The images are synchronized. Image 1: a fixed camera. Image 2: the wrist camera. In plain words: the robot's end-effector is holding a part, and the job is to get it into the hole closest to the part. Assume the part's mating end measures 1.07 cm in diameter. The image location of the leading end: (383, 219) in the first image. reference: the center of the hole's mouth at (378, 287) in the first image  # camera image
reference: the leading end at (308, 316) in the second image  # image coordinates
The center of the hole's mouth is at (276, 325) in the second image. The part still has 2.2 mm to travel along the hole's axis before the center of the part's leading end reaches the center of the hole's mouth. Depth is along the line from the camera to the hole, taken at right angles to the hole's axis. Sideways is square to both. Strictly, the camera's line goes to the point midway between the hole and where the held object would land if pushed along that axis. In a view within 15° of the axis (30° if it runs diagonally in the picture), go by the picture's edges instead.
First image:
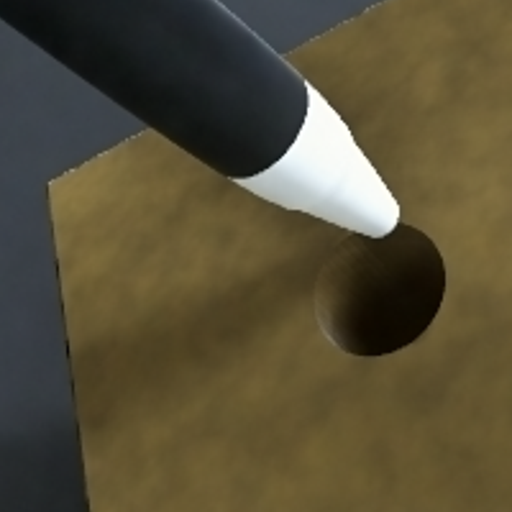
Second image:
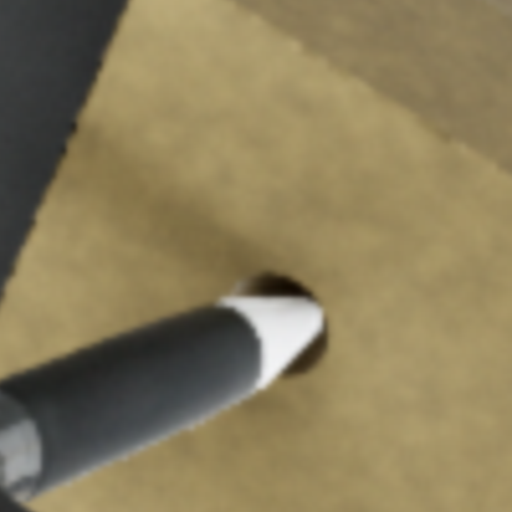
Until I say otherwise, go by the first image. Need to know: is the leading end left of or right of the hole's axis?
Right
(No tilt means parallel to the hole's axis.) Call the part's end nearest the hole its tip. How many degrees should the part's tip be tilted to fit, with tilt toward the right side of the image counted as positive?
-8°
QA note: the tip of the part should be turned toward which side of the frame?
Left
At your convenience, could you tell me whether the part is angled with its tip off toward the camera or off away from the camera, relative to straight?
Toward
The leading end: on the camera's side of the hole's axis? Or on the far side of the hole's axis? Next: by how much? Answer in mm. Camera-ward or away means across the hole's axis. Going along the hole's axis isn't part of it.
Far side, 4 mm
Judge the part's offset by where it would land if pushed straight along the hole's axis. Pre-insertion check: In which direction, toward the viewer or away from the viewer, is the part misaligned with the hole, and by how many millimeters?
Away from the viewer, 4 mm
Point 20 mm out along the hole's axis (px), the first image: (283, 185)
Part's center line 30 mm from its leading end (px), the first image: (164, 48)
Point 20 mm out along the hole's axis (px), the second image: (199, 402)
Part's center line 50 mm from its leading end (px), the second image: (24, 435)
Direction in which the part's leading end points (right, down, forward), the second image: [0.48, -0.08, 0.87]
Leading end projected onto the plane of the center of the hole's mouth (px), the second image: (315, 308)
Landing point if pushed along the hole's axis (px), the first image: (391, 229)
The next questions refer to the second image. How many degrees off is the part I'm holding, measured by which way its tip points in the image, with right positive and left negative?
12°
